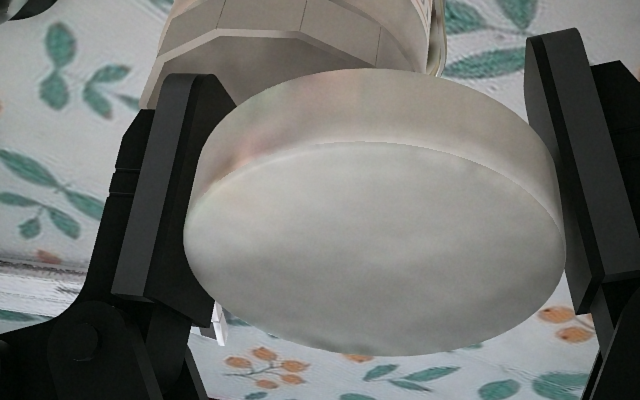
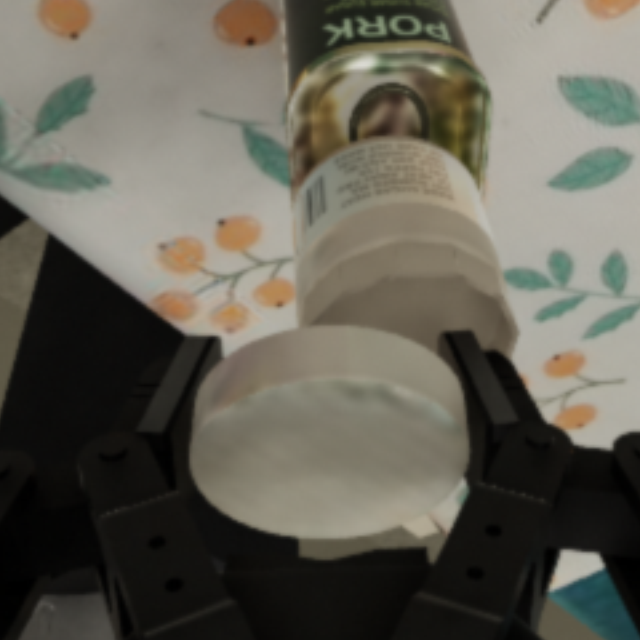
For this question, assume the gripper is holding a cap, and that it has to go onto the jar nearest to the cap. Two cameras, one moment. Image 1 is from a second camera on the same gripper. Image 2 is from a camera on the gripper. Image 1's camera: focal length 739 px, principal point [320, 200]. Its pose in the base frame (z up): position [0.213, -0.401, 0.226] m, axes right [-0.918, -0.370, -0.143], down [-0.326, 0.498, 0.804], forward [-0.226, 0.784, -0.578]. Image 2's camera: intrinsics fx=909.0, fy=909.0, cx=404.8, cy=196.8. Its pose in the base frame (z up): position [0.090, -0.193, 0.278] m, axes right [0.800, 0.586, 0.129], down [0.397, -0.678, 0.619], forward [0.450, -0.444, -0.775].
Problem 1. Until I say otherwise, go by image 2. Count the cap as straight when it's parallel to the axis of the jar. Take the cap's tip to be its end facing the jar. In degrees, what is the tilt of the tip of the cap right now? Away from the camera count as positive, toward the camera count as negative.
-1.7°

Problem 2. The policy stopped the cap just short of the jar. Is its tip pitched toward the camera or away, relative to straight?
Its tip is pitched toward the camera.

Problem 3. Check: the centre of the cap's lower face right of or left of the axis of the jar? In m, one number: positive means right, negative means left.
-0.018

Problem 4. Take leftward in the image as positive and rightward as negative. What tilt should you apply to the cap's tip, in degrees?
3.9°

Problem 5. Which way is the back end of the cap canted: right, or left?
It's canted left.

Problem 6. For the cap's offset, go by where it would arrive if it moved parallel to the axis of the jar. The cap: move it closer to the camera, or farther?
Farther

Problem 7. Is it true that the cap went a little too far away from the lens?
No
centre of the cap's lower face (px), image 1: [373, 202]
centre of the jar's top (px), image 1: [277, 136]
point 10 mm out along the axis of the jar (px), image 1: [267, 181]
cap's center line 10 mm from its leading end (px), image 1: [370, 255]
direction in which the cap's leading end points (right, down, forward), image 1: [0.09, -0.78, 0.62]
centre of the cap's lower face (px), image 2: [331, 413]
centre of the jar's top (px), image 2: [410, 350]
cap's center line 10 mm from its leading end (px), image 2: [331, 455]
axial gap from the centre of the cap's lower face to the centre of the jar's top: 0.015 m
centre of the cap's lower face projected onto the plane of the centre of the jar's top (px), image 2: [326, 358]
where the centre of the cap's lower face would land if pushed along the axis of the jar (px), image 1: [382, 130]

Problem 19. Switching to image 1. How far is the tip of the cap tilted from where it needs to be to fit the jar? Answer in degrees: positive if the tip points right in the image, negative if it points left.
-2.8°

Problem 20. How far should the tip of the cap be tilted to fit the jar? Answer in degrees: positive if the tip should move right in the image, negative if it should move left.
+2.8°

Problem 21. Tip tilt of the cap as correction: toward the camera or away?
As correction, the tip should be tilted 3.1° toward the camera.

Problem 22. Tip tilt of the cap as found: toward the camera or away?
As found, the tip is tilted 3.1° away from the camera.
